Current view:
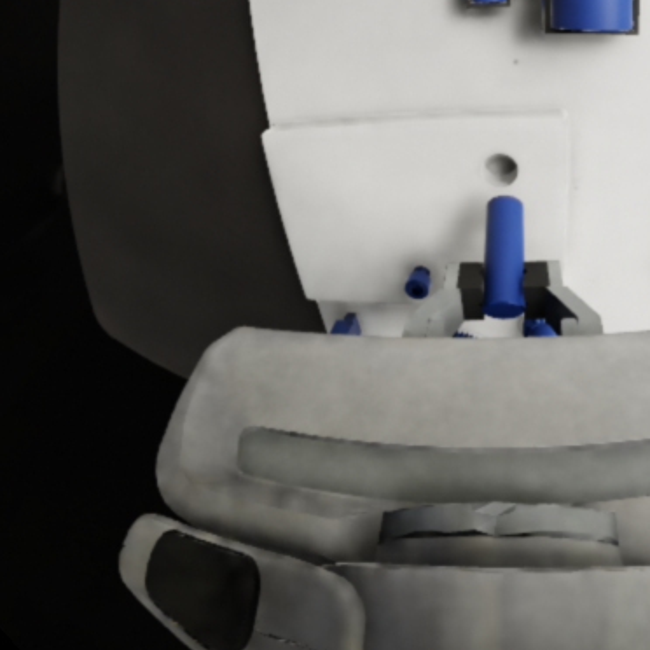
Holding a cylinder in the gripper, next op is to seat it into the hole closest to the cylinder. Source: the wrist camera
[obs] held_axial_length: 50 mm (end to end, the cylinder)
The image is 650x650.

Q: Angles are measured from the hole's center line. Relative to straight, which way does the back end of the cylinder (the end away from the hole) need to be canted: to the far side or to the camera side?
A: Camera side
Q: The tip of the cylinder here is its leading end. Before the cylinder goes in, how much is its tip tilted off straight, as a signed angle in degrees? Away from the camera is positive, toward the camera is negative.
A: -25°
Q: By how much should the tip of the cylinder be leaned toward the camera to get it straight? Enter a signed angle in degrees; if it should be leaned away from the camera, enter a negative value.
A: -25°
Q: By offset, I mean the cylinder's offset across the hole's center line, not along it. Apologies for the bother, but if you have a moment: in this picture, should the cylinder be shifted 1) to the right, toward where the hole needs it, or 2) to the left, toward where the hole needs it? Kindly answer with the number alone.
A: 2
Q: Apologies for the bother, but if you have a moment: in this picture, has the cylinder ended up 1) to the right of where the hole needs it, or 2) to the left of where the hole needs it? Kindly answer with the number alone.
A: 1
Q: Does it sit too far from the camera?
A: Yes.
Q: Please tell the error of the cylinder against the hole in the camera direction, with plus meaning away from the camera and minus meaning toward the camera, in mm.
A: +9 mm
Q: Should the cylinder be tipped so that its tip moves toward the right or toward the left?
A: Its tip should move toward the right.
